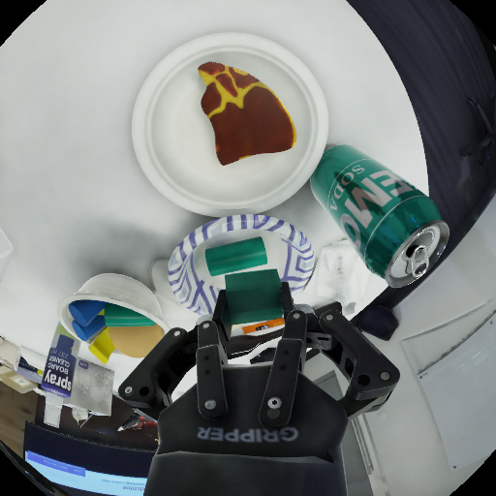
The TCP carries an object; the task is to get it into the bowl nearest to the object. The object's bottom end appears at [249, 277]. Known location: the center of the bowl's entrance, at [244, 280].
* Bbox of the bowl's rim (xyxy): [179, 229, 304, 314]
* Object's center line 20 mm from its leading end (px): [253, 296]
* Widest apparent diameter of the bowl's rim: 126 px
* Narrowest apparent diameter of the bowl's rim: 84 px
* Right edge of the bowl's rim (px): [305, 267]
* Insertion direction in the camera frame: [-0.15, -0.65, 0.75]
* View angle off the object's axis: 49 deg
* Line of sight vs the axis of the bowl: 50 deg
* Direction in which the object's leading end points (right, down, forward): [-0.14, -0.64, 0.75]
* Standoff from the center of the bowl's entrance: 22 mm
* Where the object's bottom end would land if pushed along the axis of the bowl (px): [245, 259]

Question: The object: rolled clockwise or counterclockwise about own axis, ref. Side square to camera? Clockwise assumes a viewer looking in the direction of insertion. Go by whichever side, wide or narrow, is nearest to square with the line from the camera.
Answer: Clockwise

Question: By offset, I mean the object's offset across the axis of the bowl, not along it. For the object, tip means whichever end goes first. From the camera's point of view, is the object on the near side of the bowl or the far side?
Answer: The near side.

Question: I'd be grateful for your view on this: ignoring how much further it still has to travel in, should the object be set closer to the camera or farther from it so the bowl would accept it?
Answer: farther

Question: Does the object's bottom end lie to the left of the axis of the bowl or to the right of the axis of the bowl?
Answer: Right

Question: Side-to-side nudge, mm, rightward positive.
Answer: -5 mm

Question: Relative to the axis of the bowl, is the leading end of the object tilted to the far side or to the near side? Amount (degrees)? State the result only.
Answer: 1 deg to the far side

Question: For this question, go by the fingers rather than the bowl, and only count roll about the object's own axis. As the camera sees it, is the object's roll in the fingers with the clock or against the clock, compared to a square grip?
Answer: with the clock
